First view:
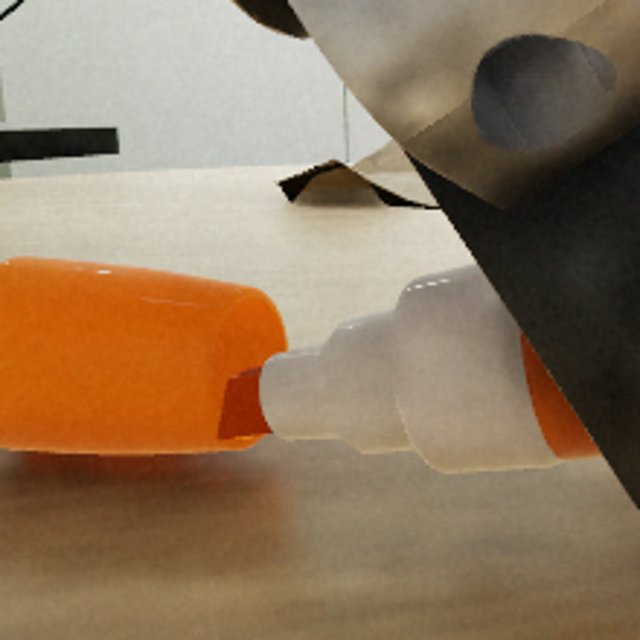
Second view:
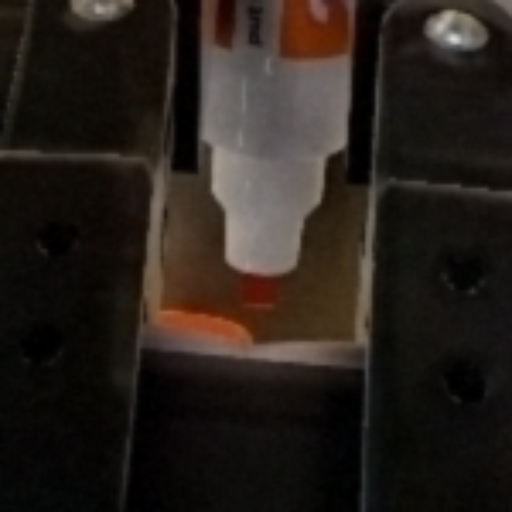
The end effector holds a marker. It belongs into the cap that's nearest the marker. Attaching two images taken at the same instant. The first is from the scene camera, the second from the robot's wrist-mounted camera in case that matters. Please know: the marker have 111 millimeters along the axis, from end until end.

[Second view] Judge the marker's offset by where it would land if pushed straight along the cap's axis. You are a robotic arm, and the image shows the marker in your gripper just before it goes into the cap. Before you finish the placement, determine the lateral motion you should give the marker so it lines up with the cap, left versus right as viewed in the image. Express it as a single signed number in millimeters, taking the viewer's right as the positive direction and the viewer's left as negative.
-7.9 mm
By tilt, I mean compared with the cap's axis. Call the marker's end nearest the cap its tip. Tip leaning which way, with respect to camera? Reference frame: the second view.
Away from the camera.
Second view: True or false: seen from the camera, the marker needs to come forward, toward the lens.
True
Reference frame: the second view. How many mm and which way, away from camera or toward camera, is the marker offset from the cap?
2.1 mm away from the camera.
